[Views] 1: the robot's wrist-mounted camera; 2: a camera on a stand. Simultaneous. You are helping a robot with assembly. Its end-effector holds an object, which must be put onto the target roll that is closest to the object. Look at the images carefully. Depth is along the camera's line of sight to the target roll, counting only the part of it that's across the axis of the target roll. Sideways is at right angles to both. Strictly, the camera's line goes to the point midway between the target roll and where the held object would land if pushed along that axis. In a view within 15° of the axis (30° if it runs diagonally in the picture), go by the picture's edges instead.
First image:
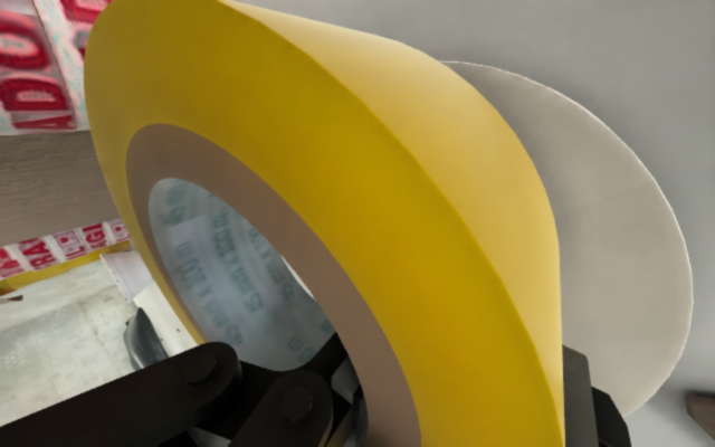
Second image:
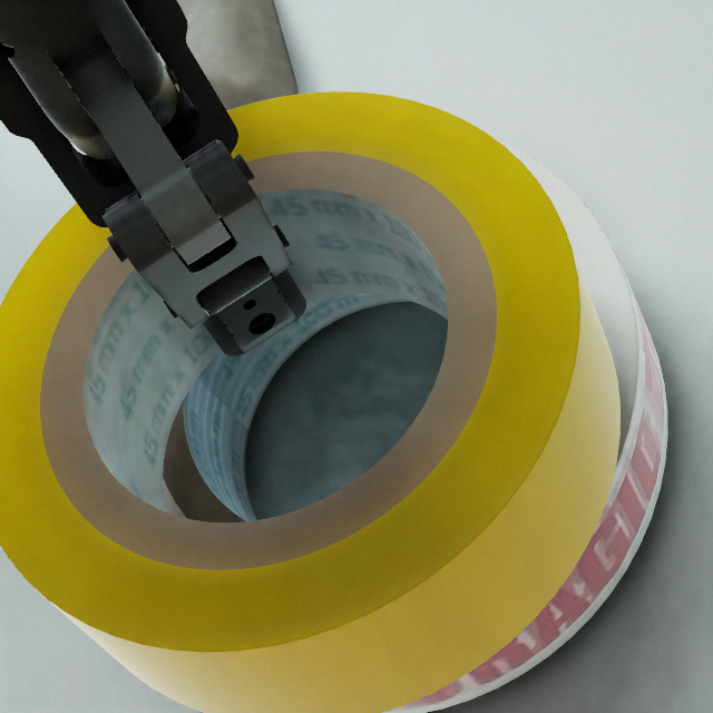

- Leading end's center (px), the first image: [337, 247]
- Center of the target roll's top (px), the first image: [402, 272]
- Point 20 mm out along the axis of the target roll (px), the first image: [372, 300]
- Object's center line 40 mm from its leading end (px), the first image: [243, 322]
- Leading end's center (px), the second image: [326, 442]
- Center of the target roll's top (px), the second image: [338, 379]
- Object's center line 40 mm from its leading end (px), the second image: [262, 350]
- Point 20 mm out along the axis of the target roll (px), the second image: [309, 343]
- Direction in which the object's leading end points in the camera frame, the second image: [0.31, 0.50, 0.81]
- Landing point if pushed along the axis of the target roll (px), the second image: [349, 467]
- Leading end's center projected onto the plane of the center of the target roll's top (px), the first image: [362, 233]
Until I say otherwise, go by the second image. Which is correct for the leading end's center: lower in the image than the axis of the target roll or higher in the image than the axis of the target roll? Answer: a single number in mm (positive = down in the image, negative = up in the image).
+22
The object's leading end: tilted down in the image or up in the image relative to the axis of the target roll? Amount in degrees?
Down, 6°
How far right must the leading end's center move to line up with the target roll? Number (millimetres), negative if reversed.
-3
